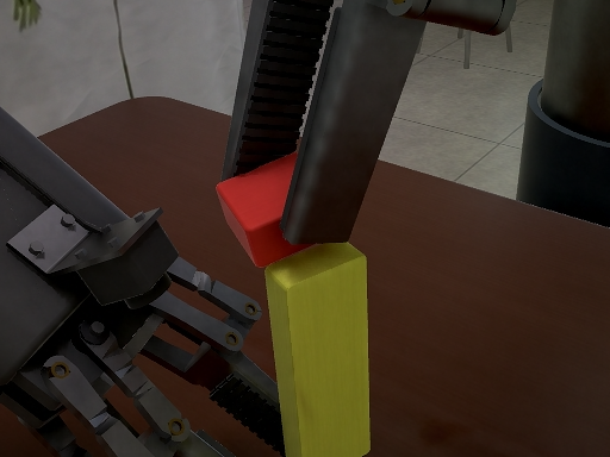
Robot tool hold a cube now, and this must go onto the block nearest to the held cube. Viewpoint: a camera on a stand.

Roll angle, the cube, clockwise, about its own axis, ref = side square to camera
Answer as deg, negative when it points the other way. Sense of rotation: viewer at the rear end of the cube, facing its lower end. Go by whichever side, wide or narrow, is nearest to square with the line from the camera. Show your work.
Across its lower end, its midline runs from (241, 245) to (326, 208)
Square to the camera, that would run from (238, 238) to (329, 214)
So it's rolled about 15° anticlockwise
=> -15

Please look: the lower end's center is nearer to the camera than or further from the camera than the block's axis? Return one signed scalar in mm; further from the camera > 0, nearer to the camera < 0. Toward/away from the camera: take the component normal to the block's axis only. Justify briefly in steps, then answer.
Lower end at (284, 226), block at (315, 259)
Gap along the axis ≈ 3.0 mm
Pushed straight on, it lands at (284, 234)
Its miss has a component of 27.1 px further from the camera
Scale that way ≈ 1.82 px/mm
Offset = 27.1 / 1.82 = 14.9 mm
=> 14.9

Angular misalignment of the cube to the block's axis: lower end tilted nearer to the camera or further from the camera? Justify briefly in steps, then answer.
Lower end at (284, 226)
10 mm back along its center line: (277, 201)
If it were straight, that would be at (281, 199)
The difference has a component of 1.5 px nearer to the camera
At about 1.64 px/mm, that's 1.5 / 1.64 = 0.9 mm
Its rear end leans asin(0.9 / 10) = 5° that way, so its lower end points further from the camera
=> Further

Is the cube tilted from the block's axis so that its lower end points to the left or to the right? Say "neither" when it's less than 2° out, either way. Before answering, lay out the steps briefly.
Lower end at (284, 226)
10 mm back along its center line: (277, 201)
If it were straight, that would be at (281, 199)
The difference has a component of 4.4 px to the left
At about 3.27 px/mm, that's 4.4 / 3.27 = 1.3 mm
Its rear end leans asin(1.3 / 10) = 7° that way, so its lower end points to the right
=> Right

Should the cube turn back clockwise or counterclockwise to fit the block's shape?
counterclockwise

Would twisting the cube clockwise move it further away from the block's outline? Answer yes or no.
Yes

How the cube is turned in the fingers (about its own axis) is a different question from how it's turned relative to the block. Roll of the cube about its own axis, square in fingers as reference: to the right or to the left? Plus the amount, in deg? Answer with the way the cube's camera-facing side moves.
Left, 7°

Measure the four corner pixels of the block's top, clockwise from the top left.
(263, 265), (341, 234), (367, 254), (286, 287)

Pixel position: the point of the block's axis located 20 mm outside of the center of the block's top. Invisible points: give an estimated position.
(312, 202)

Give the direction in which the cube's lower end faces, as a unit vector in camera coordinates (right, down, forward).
[0.18, 0.77, 0.61]

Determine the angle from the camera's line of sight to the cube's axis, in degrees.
53°
